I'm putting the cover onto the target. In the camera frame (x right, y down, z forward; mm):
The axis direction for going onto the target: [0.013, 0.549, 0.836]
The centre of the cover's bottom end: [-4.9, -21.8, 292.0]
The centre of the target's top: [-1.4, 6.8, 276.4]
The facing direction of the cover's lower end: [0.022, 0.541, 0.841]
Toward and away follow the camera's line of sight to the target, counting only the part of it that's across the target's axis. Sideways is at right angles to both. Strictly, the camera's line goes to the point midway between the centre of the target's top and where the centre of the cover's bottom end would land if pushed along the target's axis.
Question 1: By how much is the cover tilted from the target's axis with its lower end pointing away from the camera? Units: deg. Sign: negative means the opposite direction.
0
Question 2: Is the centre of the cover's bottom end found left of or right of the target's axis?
left
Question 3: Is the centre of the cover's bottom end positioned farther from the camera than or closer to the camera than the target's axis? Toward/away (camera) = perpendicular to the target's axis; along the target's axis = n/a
farther
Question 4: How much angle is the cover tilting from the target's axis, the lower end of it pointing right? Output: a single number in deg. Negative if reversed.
1
